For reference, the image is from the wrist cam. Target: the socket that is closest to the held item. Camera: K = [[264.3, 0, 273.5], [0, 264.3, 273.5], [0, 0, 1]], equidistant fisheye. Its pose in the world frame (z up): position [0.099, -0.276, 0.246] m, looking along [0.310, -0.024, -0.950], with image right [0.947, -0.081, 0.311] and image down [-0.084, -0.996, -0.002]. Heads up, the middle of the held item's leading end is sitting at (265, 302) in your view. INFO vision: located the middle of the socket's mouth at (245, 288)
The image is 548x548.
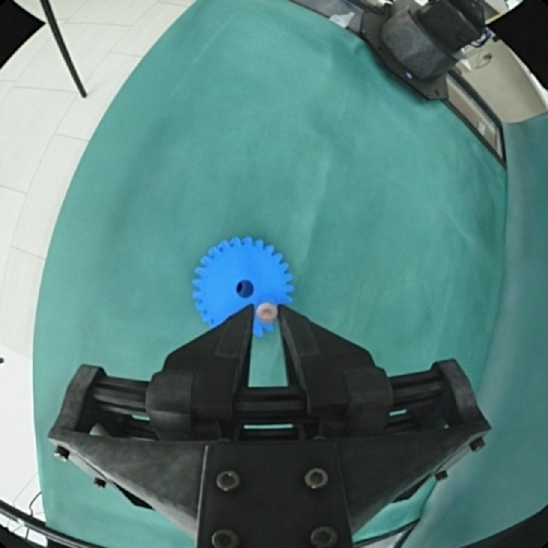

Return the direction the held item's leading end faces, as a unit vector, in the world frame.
[0.25, 0.00, -0.97]

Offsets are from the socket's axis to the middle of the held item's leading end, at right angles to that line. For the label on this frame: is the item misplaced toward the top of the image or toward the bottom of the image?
Bottom

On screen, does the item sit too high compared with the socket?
No

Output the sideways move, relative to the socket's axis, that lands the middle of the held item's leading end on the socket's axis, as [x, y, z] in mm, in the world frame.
[-10.4, 9.8, 0.0]

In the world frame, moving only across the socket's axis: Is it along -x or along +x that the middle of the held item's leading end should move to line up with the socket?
-x

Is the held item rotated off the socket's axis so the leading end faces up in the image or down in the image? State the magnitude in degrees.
Up, 1°

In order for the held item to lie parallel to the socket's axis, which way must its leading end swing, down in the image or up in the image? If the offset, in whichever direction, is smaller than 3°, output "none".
none

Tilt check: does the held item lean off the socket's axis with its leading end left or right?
Right

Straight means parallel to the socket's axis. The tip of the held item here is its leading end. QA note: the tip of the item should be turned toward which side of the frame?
Left

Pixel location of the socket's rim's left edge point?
(236, 289)

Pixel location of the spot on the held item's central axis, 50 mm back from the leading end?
(267, 313)

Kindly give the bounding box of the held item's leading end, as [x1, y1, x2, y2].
[256, 293, 273, 310]

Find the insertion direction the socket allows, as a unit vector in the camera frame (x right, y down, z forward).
[-0.31, 0.00, 0.95]

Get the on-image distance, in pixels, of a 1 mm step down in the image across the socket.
1.3

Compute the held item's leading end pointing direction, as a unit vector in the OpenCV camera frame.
[-0.06, -0.02, 1.00]

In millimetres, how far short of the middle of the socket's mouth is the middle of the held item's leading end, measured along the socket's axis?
Can't tell exactly from nearly end-on: probably 10 to 31 mm. A side view would help.

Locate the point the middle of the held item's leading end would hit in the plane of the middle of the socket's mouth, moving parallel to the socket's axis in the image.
(259, 299)

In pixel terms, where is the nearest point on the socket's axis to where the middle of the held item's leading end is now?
(250, 290)
